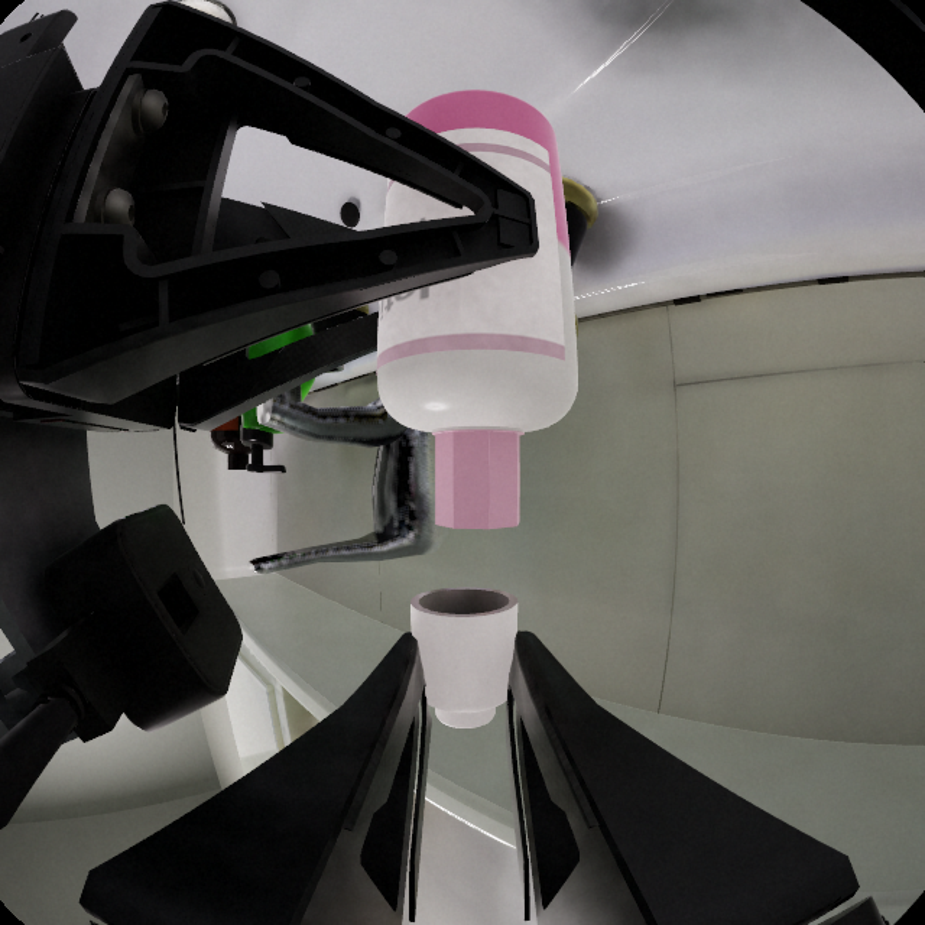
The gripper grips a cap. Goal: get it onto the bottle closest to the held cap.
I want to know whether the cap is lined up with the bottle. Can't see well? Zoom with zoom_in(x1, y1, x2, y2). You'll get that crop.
zoom_in(350, 490, 640, 780)
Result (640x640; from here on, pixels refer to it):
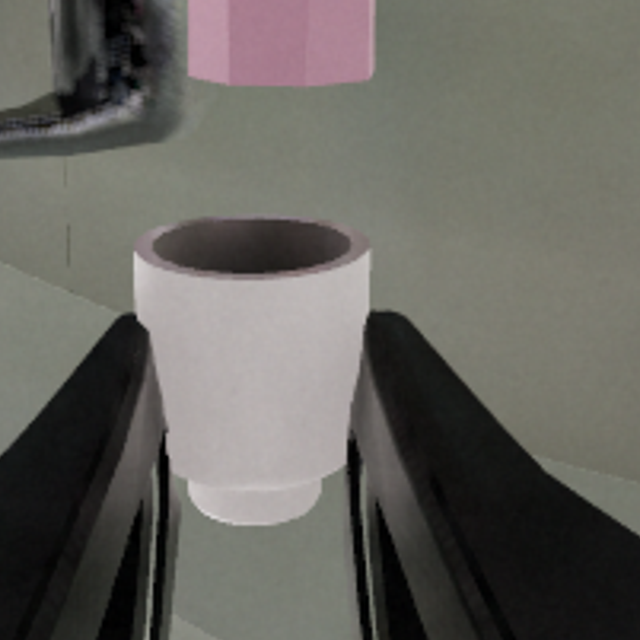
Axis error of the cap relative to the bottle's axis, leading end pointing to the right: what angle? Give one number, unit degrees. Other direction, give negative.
-0.4
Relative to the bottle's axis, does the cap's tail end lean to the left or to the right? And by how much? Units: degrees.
0.4 deg right
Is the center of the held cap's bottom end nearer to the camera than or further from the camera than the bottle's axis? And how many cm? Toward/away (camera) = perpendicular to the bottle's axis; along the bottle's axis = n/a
Unclear from this view: somewhere between 0.9 cm nearer and 0.2 cm further. A closer look or another angle would help.
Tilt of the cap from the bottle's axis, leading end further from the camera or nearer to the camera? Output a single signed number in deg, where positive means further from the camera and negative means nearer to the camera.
0.7
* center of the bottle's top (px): [284, 74]
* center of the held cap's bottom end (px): [251, 243]
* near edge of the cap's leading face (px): [249, 280]
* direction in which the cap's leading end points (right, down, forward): [-0.01, -1.00, 0.03]
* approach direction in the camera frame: [-0.01, -1.00, 0.02]
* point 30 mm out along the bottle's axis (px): [283, 358]
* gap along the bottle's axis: 1.7 cm
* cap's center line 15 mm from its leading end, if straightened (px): [252, 378]
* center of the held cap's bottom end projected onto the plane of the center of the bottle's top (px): [250, 75]
